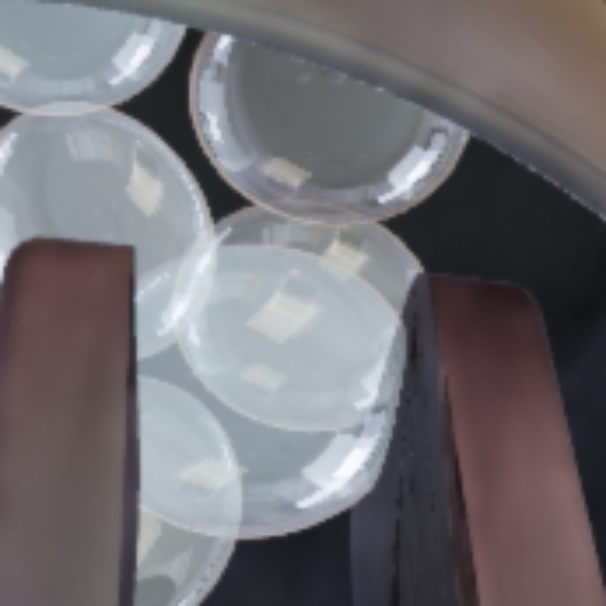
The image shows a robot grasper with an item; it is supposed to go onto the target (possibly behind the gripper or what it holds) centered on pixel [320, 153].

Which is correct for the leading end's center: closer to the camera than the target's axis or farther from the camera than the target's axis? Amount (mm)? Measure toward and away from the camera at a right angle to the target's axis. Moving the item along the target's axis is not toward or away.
farther, 0.9 mm
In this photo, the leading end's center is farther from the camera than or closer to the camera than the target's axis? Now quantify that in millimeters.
farther, 0.9 mm
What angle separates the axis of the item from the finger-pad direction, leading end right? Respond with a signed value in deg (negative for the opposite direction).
0
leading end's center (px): (245, 346)
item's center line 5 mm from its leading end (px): (248, 412)
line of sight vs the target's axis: 39°
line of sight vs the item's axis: 44°
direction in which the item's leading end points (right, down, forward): [-0.04, -0.47, 0.88]
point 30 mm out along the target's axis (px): (259, 518)
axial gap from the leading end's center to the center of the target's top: 17.3 mm
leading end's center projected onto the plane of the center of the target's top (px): (282, 157)
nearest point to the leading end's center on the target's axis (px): (288, 343)
